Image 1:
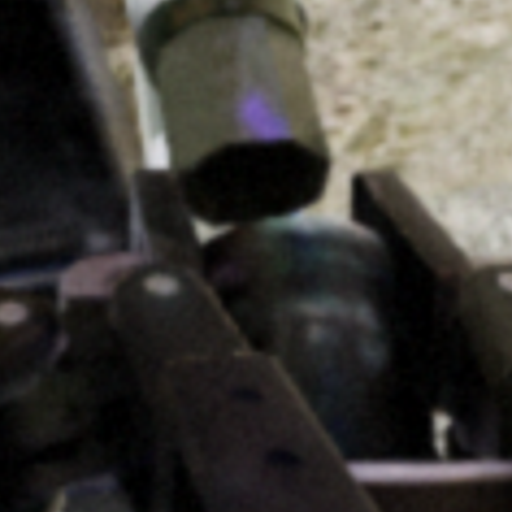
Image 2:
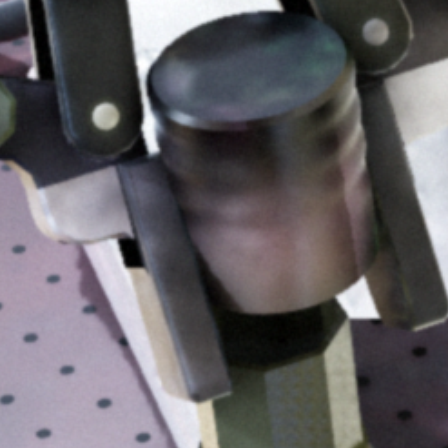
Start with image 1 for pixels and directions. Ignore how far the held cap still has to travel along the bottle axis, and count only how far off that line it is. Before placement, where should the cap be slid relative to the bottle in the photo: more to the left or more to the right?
It should be slid more to the left.
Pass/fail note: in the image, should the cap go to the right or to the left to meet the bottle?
To the left
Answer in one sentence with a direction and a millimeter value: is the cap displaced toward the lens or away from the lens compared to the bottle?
It is displaced 3 mm away from the lens.
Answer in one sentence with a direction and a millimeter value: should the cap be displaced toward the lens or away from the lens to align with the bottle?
It should be displaced 3 mm toward the lens.
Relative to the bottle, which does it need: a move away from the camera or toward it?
toward
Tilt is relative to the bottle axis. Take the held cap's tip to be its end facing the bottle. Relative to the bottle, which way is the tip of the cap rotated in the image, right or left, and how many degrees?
Right, 2 degrees
